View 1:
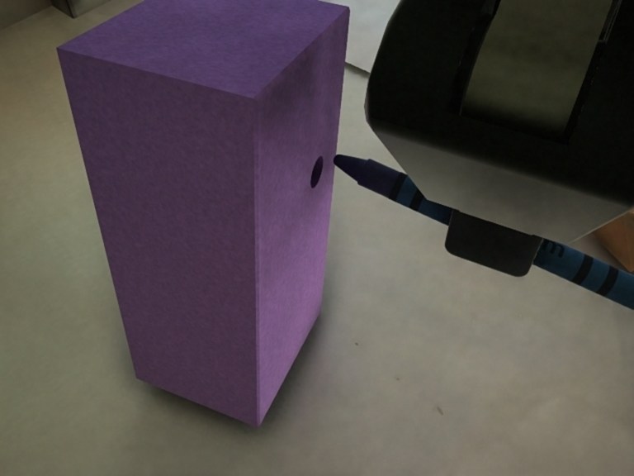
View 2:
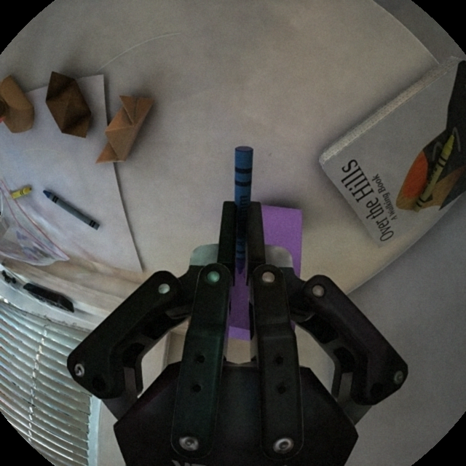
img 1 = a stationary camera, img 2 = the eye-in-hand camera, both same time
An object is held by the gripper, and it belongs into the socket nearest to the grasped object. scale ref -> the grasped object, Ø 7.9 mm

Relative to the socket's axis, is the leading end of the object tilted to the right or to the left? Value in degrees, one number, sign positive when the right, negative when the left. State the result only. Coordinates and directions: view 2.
-5
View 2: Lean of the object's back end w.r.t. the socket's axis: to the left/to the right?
Right
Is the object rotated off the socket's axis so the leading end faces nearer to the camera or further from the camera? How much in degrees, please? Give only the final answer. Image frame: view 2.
8 degrees nearer
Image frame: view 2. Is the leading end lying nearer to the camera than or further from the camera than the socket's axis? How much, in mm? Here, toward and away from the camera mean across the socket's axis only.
0.2 mm nearer
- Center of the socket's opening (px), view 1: [317, 172]
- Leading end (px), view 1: [334, 158]
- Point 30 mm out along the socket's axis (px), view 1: [424, 202]
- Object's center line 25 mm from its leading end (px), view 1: [417, 195]
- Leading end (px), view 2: [239, 273]
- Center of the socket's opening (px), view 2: [248, 274]
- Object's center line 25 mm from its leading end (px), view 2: [240, 248]
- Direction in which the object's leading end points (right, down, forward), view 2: [0.00, 0.75, 0.67]
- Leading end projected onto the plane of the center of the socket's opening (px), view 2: [240, 274]
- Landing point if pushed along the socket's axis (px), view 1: [325, 155]
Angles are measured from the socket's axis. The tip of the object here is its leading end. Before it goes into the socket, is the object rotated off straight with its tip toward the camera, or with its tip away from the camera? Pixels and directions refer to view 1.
It's rotated with its tip toward the camera.
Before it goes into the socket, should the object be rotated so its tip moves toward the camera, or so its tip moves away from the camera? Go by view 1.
It should be rotated so its tip moves away from the camera.
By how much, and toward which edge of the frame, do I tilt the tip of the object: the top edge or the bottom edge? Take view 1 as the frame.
9° toward the bottom edge
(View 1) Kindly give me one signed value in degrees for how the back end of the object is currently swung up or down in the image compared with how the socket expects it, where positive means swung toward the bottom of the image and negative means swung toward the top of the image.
+9°
